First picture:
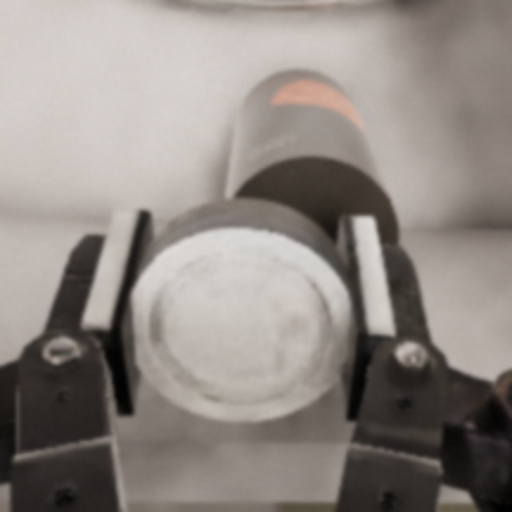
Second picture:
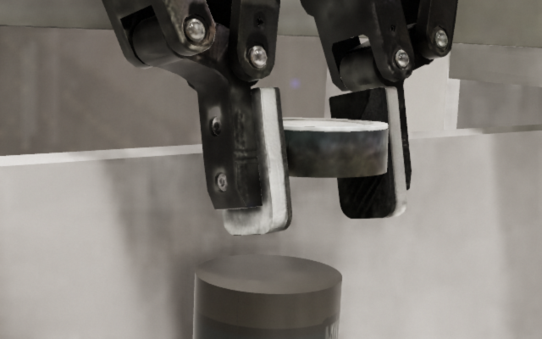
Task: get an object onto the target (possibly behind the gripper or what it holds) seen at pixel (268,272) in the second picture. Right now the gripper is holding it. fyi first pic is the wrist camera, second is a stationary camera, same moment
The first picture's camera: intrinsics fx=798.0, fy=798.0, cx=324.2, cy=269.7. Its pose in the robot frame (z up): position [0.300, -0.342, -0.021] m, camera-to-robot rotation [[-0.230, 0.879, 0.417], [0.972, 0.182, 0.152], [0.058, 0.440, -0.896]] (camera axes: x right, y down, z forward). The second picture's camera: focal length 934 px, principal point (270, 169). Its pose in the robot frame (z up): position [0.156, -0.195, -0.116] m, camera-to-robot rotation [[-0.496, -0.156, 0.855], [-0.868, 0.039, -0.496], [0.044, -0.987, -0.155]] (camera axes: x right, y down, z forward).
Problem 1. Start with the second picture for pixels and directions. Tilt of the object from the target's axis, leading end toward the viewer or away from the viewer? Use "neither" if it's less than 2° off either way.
toward
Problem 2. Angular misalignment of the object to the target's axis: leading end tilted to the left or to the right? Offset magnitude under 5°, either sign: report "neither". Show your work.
Leading end at (313, 168)
10 mm back along its center line: (314, 132)
If it were straight, that would be at (315, 132)
The difference has a component of 0.9 px to the left
At about 3.64 px/mm, that's 0.9 / 3.64 = 0.2 mm
Its rear end leans asin(0.2 / 10) = 1° that way, so its leading end points to the right
So: neither
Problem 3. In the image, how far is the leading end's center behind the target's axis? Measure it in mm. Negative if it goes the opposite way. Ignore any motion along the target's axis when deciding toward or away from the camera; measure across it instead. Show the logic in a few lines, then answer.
The second picture: leading end at (313, 168), target at (268, 272)
The first picture: leading end at (244, 295), target at (310, 242)
Let g be the gap along the axis, d the offset away from the second picture's camera, and s the offset to the right in the second picture
s ≈ 11.0 mm
In the second picture it looks 29.0 mm out along the axis: 0.97 g + 0.26 d - 0.01 s = 29.0
In the first picture it looks -13.4 mm across the axis (right is positive): -0.76 d - 0.65 s = -13.4
Solving: g = 27.8 mm, d = 8.2 mm
So: 8.2
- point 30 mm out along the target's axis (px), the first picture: (316, 307)
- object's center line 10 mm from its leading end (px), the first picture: (241, 324)
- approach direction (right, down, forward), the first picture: [-0.06, -0.44, 0.90]
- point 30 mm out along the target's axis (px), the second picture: (273, 163)
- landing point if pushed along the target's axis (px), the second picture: (308, 266)
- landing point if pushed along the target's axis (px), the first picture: (248, 236)
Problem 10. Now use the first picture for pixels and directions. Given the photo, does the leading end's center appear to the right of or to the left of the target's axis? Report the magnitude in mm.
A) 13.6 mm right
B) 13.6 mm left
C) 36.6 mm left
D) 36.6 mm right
B
